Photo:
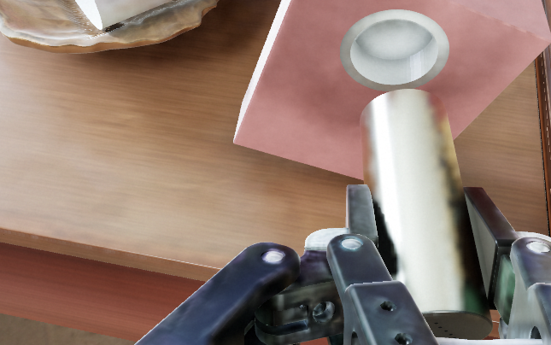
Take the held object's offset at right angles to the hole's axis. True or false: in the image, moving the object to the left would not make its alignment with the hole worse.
True
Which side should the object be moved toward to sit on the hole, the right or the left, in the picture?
left
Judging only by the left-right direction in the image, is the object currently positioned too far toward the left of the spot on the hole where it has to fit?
No
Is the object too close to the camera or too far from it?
Too far
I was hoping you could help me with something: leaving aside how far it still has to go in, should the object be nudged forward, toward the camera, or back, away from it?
forward
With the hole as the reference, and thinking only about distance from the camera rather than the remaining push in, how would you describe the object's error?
Further from the camera than the target
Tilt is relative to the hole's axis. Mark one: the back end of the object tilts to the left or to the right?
right
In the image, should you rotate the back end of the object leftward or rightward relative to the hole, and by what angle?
Leftward, 5°
